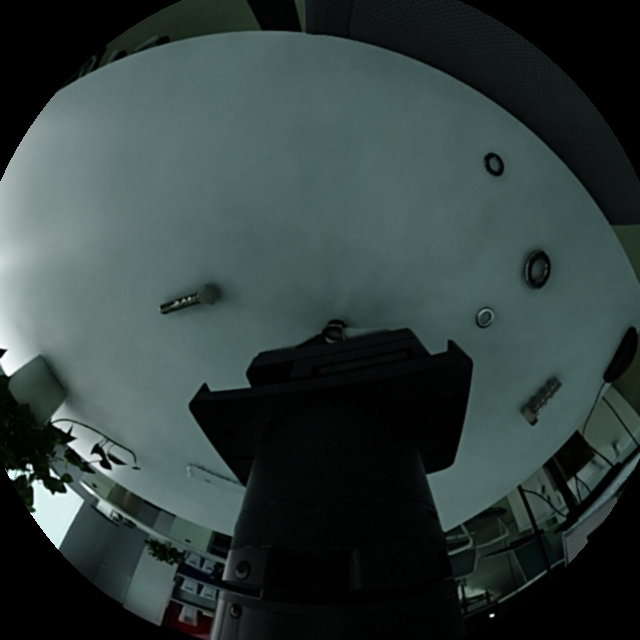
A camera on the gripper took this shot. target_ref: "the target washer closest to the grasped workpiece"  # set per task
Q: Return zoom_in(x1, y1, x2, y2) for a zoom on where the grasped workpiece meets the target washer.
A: zoom_in(270, 270, 370, 370)
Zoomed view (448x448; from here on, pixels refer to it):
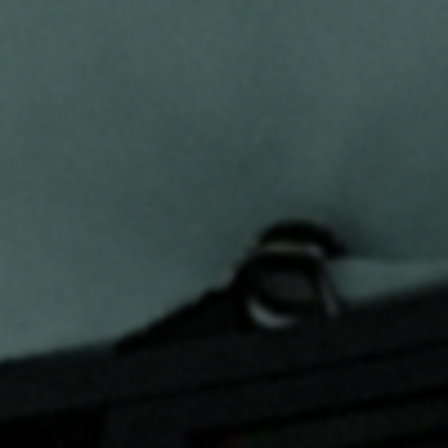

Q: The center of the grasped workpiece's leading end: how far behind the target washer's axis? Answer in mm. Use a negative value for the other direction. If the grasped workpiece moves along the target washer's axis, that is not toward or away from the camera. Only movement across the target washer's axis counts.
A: -3

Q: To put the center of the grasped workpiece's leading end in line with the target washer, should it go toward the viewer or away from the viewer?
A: away

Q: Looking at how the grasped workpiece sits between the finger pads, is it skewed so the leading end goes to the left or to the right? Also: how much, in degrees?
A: Unclear from this view: probably between 35° left and 50° right. A closer look or another angle would help.

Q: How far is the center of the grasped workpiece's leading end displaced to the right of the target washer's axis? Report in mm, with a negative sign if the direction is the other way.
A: -2

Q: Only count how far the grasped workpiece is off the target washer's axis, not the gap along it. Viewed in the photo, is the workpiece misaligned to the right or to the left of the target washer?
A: Left

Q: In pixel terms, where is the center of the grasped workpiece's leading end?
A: x=282, y=297

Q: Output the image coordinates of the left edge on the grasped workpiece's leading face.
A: x=221, y=297

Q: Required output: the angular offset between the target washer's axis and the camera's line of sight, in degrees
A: 28°

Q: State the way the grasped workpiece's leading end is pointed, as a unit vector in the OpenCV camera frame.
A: [0.02, -0.41, 0.91]

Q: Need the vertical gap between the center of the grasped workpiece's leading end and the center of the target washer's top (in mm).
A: 14 mm

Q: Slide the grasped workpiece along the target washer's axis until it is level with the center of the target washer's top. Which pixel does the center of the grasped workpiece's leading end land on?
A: x=283, y=258
